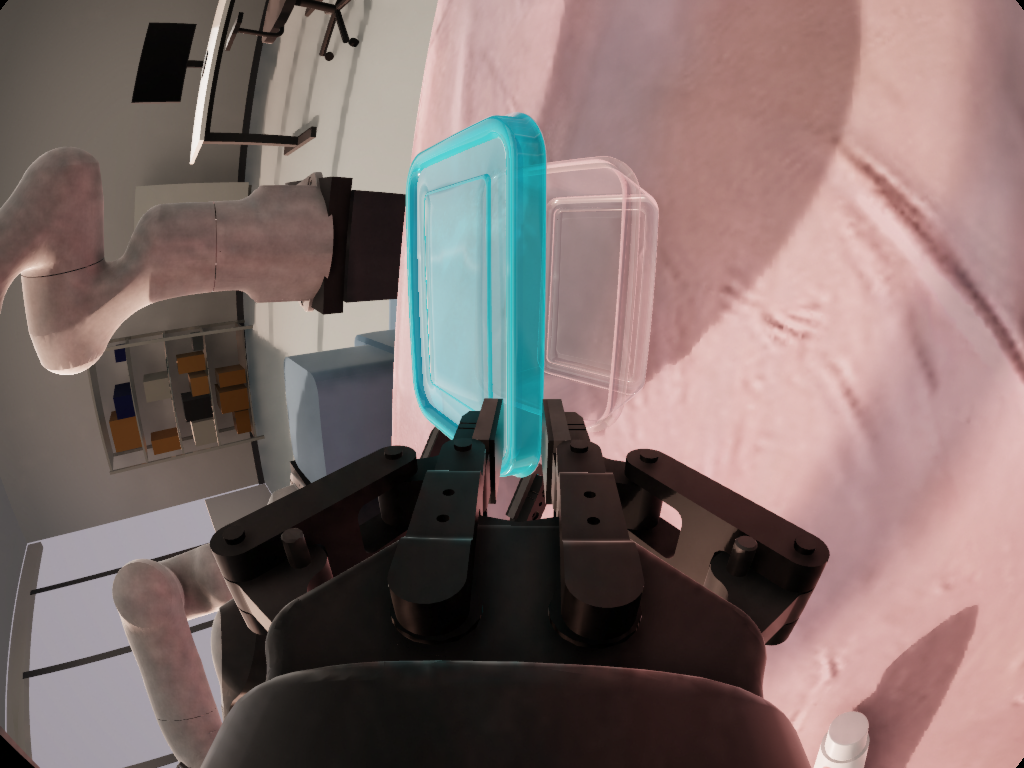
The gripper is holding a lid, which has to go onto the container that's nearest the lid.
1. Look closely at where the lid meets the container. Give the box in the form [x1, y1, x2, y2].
[240, 50, 840, 650]
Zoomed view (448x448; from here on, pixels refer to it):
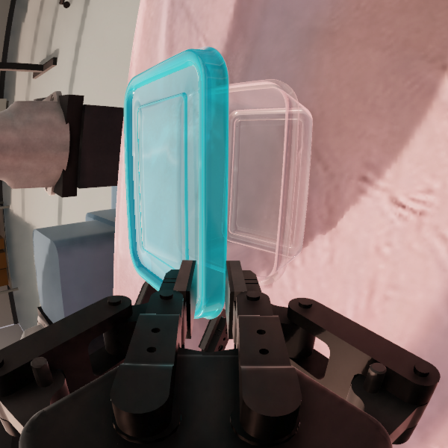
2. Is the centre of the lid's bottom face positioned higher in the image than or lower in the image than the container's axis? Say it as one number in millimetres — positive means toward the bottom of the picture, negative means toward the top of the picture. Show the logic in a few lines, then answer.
Leading end at [171, 182], container at [222, 179]
Gap along the axis ≈ 47.1 mm
Pushed straight on, it lands at [223, 180]
Its miss has a component of 1.0 px toward the bottom of the picture
Scale that way ≈ 1.43 px/mm
Offset = 1.0 / 1.43 = 0.7 mm
Final answer: 0.7
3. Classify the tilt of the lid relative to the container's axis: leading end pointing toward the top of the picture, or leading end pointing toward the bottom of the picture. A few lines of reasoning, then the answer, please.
Leading end at [171, 182]
10 mm back along its center line: [156, 183]
If it were straight, that would be at [157, 183]
The difference has a component of 0.6 px toward the bottom of the picture
At about 1.73 px/mm, that's 0.6 / 1.73 = 0.3 mm
Its back end leans asin(0.3 / 10) = 2° that way, so its leading end points toward the top of the picture
Final answer: up
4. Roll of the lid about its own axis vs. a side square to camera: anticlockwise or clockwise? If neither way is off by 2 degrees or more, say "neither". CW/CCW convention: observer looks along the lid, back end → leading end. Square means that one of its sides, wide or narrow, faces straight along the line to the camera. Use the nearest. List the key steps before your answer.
Across its leading end, its midline runs from [170, 62] to [174, 294]
Square to the camera, that would run from [163, 66] to [180, 298]
So it's rolled about 7° clockwise
Final answer: clockwise
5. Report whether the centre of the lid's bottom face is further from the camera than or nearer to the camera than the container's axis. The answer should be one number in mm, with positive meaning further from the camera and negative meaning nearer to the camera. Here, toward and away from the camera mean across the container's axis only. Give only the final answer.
-1.0
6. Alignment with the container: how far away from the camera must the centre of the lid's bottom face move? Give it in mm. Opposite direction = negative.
1.0
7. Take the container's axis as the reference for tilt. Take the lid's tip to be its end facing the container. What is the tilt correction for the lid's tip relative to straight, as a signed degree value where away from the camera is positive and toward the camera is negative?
+13°
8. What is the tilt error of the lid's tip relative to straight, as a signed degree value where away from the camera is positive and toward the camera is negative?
-13°
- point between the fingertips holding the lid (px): [210, 284]
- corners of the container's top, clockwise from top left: [178, 93], [289, 78], [274, 290], [173, 255]
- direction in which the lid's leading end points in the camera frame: [0.84, -0.17, 0.52]
